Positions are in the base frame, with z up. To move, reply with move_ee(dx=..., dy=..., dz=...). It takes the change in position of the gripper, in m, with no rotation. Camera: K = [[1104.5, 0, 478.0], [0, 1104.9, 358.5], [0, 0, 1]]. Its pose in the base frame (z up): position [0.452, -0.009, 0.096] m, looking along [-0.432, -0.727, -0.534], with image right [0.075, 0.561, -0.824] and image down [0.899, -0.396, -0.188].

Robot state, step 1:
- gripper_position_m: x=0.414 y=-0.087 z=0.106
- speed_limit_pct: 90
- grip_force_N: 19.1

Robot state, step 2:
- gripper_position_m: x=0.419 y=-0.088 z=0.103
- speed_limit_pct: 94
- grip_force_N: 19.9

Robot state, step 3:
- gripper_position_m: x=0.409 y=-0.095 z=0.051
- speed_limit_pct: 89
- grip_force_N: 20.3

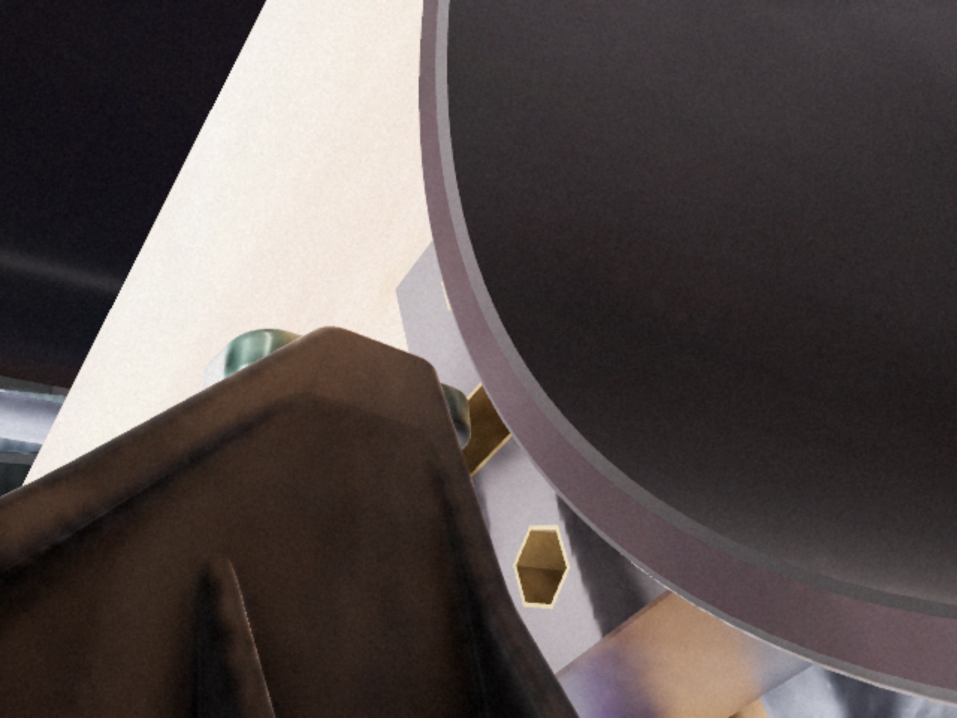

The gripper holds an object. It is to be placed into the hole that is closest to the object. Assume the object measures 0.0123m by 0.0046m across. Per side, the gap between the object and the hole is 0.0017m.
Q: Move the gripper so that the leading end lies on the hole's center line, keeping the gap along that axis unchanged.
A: move_ee(dx=-0.005, dy=-0.001, dz=0.000)

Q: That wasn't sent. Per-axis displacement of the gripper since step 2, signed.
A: x=-0.010 y=-0.007 z=-0.052

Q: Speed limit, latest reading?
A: 89%

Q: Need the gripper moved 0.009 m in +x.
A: move_ee(dx=0.009, dy=0.000, dz=0.000)
